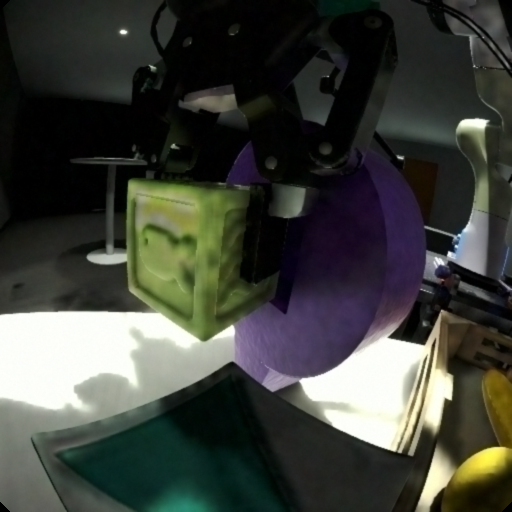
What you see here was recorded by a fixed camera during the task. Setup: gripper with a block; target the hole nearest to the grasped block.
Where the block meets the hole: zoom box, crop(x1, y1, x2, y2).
crop(130, 100, 360, 330)
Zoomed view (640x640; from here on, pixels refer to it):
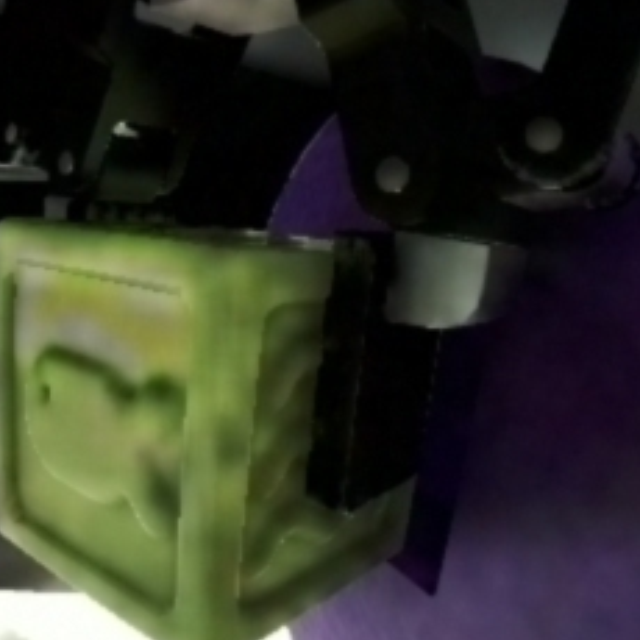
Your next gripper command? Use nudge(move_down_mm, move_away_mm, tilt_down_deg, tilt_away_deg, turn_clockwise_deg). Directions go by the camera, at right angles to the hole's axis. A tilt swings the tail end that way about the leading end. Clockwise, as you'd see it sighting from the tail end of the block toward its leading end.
nudge(7.6, -2.2, -8, 24, 0)
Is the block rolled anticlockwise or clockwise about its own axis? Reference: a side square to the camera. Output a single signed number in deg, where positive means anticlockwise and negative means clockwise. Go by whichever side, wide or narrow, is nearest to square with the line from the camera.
-22.4
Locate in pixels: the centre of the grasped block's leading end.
(308, 379)
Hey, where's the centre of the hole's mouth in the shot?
(377, 416)
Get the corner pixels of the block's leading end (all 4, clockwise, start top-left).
(222, 226), (456, 261), (405, 552), (200, 467)
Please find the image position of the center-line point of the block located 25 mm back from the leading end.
(219, 397)
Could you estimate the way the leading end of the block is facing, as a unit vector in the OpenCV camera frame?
[0.54, -0.18, 0.82]
